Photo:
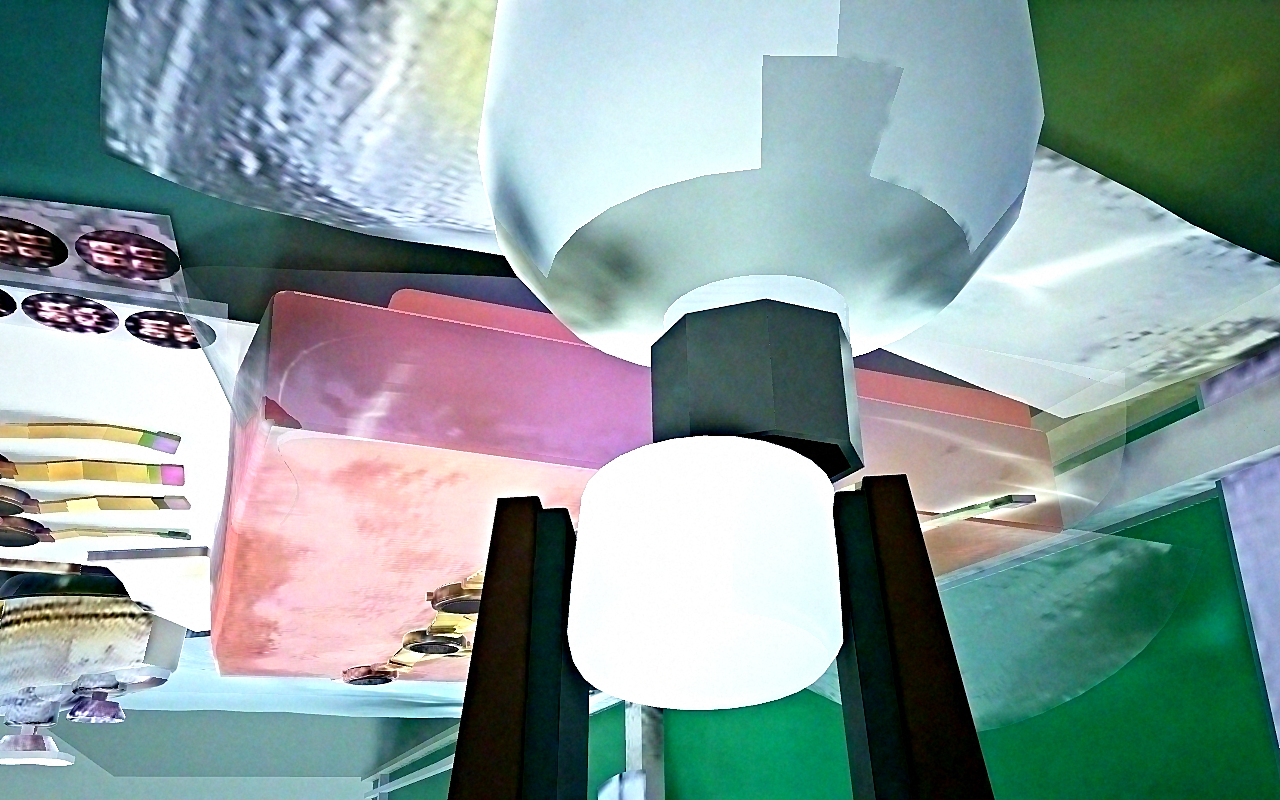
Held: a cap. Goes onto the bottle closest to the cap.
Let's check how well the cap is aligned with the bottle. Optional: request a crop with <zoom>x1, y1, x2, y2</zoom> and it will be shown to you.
<zoom>410, 210, 950, 750</zoom>
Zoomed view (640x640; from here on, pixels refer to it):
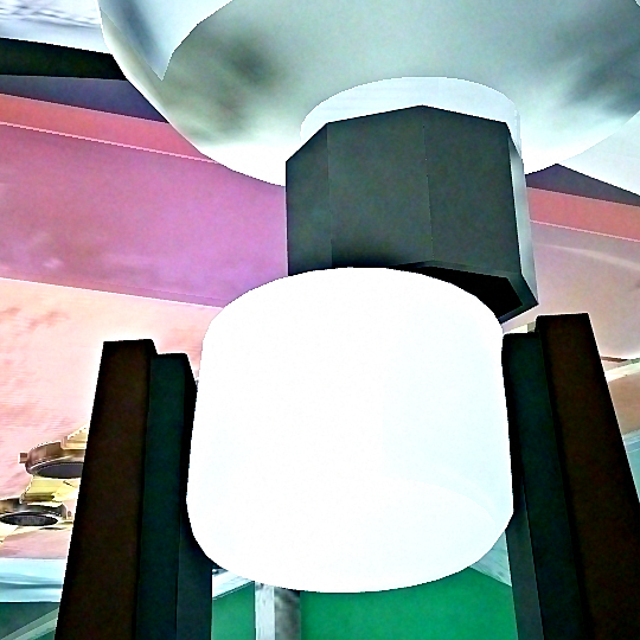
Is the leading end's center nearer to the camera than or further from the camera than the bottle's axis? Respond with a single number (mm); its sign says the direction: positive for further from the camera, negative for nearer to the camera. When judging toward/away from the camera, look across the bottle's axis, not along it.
+0.5
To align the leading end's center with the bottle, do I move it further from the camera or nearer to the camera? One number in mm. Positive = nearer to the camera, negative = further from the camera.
+0.5
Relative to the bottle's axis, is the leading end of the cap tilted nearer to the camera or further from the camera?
further
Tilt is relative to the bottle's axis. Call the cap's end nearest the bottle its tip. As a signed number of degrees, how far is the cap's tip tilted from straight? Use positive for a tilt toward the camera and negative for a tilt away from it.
-14°
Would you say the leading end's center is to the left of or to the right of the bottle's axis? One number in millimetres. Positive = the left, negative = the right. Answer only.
+6.2
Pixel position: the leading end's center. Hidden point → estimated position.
[352, 351]
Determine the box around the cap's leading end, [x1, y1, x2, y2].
[202, 267, 503, 421]
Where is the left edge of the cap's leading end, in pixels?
[203, 358]
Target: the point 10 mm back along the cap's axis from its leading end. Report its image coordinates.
[356, 449]
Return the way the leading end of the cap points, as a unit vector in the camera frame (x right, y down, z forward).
[0.00, -0.81, 0.59]
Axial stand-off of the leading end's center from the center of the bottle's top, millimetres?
4.1 mm
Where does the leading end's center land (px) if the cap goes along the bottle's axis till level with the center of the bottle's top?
[350, 309]
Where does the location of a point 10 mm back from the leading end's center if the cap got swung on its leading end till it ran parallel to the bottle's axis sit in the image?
[357, 457]
